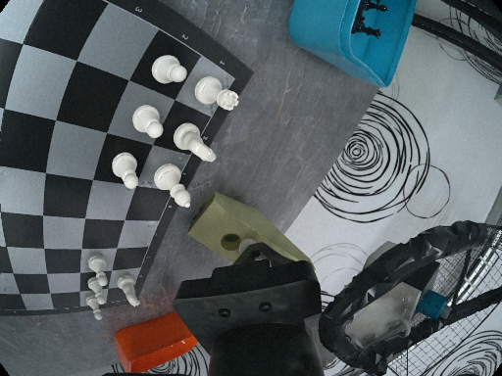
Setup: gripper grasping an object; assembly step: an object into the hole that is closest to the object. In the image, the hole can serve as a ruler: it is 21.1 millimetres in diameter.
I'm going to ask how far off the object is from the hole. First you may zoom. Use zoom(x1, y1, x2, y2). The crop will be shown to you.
zoom(190, 180, 290, 280)
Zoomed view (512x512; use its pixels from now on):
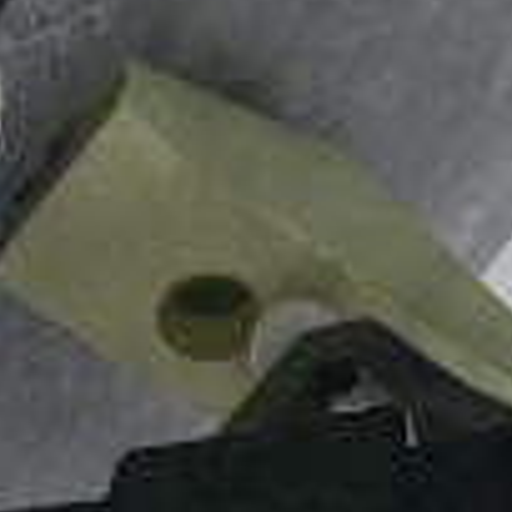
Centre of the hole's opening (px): (209, 319)
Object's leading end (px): (289, 340)
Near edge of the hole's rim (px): (206, 273)
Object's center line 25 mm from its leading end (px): (358, 390)
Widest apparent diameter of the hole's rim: 107 px
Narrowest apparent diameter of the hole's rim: 88 px
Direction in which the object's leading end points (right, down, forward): [-0.50, -0.12, 0.86]
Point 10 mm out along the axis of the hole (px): (209, 347)
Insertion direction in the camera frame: [-0.08, -0.32, 0.95]
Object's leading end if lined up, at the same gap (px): (209, 337)
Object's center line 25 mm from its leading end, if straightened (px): (298, 420)
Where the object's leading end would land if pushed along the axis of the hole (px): (287, 322)

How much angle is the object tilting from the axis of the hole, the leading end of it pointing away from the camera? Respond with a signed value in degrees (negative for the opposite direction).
9.6

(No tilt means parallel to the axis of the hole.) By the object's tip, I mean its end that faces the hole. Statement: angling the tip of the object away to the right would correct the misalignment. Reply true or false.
true
